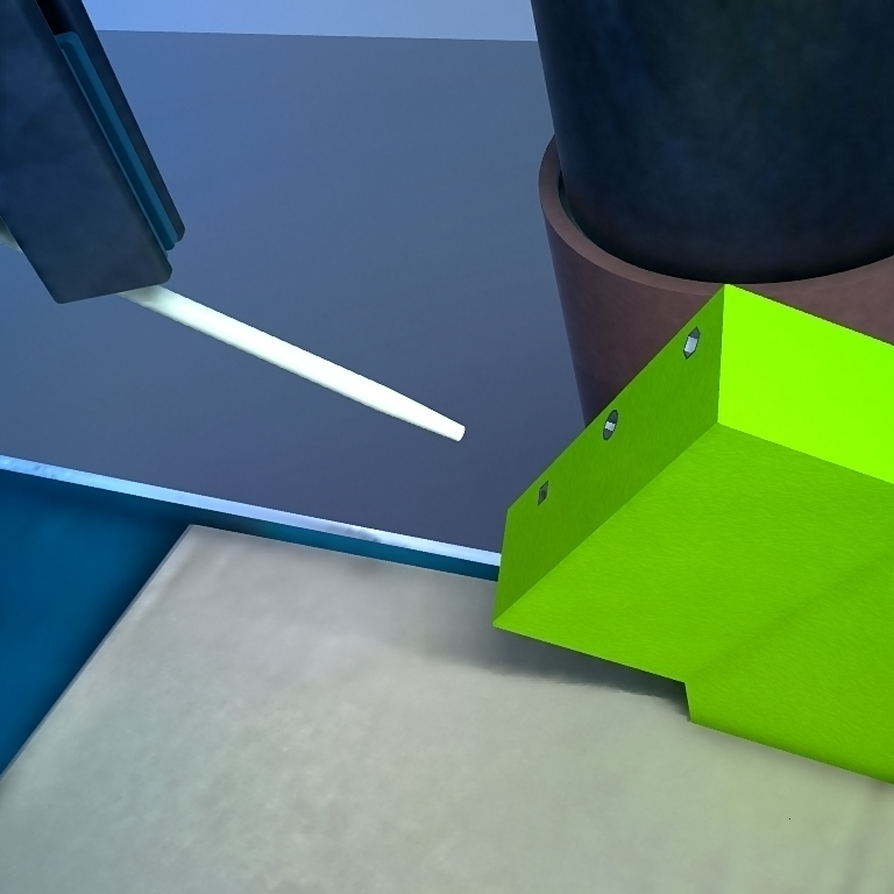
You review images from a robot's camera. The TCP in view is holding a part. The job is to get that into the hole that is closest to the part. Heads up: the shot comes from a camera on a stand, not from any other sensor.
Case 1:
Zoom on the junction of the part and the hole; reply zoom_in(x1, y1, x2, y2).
zoom_in(290, 330, 700, 740)
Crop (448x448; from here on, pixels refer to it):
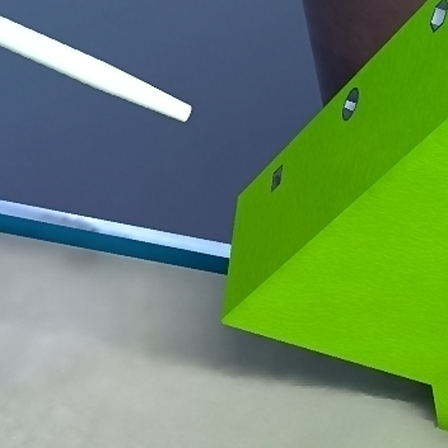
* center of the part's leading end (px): (188, 114)

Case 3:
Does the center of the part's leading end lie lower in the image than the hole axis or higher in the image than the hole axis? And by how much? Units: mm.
11.1 mm lower

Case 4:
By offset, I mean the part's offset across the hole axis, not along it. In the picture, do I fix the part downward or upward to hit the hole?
Fix it upward in the picture.

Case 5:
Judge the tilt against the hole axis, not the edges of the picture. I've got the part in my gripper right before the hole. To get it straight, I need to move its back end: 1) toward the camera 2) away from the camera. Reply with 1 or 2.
2

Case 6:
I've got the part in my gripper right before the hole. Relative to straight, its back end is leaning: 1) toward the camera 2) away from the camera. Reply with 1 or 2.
1
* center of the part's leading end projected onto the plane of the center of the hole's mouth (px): (326, 159)

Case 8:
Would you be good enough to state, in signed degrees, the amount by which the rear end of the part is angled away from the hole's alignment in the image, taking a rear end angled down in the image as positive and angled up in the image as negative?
-6°

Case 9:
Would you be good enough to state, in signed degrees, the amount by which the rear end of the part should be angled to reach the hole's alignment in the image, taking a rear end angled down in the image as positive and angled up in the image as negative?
+6°
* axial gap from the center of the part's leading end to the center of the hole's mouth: 27.7 mm

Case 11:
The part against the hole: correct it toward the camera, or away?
toward the camera

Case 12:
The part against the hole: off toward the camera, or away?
away
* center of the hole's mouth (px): (350, 104)
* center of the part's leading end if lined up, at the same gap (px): (212, 57)
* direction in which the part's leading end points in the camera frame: [0.87, 0.38, 0.30]
